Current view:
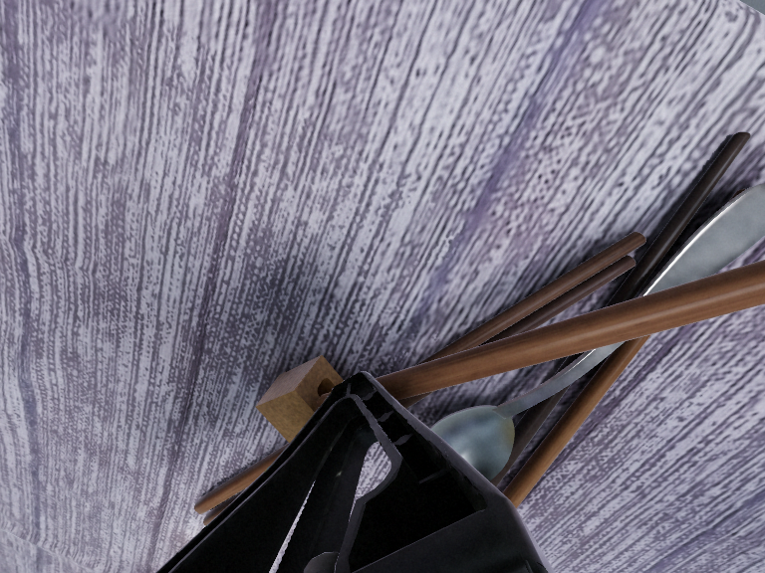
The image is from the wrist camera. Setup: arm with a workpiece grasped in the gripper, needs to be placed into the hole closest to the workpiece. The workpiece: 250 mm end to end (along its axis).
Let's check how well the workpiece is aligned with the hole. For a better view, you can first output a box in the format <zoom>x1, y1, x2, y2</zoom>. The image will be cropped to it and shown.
<zoom>230, 350, 350, 470</zoom>
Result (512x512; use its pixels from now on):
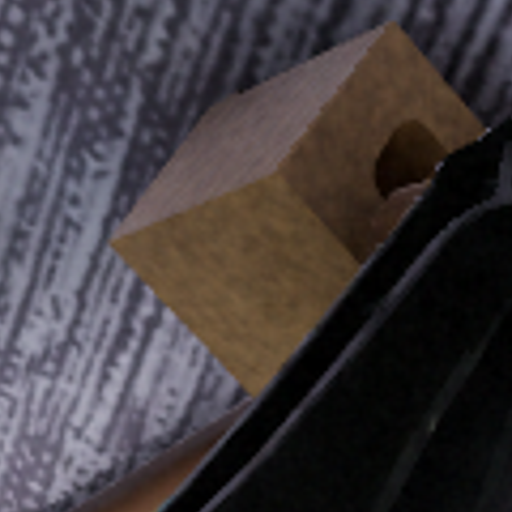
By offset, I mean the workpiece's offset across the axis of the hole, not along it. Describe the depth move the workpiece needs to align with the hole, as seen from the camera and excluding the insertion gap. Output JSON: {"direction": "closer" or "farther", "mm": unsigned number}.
{"direction": "farther", "mm": 7}
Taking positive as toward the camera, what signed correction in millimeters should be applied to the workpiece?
-7 mm
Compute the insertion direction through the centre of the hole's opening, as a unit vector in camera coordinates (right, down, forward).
[-0.75, 0.43, 0.51]
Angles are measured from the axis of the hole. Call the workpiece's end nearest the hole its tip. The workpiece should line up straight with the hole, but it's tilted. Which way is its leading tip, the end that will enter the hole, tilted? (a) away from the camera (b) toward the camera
b
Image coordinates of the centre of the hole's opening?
[416, 174]
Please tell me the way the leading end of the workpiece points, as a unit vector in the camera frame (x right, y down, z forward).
[-0.82, 0.38, 0.42]
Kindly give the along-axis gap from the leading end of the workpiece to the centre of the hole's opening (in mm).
3
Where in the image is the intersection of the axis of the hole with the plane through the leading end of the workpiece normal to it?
[441, 165]
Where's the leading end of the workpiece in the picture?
[396, 243]
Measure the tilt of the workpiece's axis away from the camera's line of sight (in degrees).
47
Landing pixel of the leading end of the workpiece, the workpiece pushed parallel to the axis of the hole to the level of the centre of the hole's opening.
[370, 252]
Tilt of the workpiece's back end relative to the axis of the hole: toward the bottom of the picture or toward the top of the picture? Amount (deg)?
2 degrees down
